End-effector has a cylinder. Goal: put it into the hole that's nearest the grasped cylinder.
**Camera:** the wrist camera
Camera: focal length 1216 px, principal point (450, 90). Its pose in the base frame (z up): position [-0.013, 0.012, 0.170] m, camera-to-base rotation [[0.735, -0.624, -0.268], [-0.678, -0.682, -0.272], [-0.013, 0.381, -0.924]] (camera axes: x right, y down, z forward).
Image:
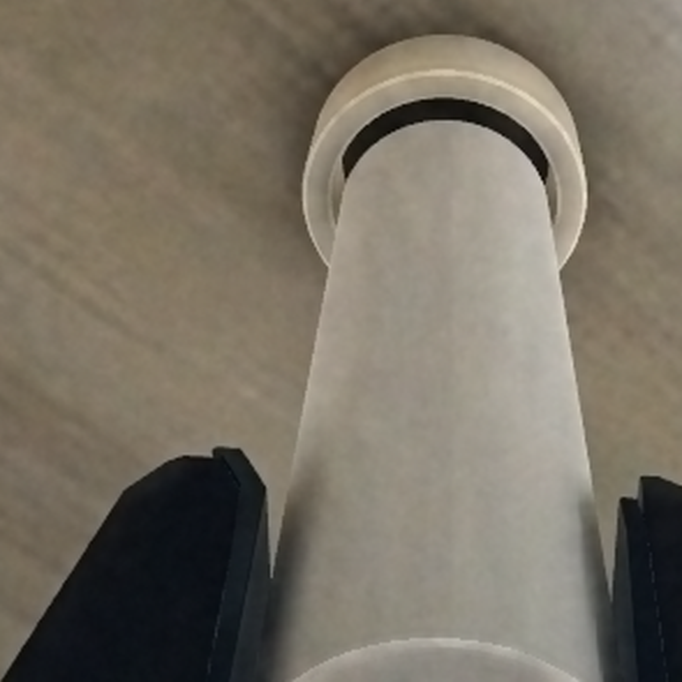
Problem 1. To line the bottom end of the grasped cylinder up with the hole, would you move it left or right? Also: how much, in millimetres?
0 mm
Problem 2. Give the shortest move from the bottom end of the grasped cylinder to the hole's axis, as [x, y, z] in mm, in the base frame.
[-0.1, 0.1, 0.0]
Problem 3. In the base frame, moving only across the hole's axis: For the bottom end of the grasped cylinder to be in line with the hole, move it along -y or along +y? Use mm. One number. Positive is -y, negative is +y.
0
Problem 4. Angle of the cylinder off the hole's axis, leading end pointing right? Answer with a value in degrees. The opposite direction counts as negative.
0
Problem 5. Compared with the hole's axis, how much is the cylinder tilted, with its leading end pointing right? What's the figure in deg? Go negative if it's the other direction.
0
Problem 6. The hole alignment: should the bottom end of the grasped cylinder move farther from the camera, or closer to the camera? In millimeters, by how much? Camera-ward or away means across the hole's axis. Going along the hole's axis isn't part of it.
0 mm
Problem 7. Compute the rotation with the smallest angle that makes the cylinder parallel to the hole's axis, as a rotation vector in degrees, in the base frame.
[0, -1, 0]
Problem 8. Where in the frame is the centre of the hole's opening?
(444, 204)
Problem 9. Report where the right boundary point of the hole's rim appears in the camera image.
(559, 208)
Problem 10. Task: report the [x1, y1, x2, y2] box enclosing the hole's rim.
[330, 99, 558, 302]
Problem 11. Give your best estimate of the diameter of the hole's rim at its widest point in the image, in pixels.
229 px
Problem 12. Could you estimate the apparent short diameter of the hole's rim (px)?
202 px
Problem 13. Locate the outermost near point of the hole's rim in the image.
(448, 98)
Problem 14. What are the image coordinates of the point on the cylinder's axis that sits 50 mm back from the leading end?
(439, 442)
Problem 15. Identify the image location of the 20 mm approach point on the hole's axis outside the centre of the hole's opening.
(441, 277)
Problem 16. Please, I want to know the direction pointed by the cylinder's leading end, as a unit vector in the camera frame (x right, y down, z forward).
[0.01, -0.38, 0.93]
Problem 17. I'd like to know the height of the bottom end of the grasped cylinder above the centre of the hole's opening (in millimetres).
3 mm
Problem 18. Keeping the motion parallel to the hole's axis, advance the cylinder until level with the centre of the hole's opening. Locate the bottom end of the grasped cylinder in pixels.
(445, 204)
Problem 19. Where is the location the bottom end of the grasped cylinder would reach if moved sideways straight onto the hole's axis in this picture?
(443, 213)
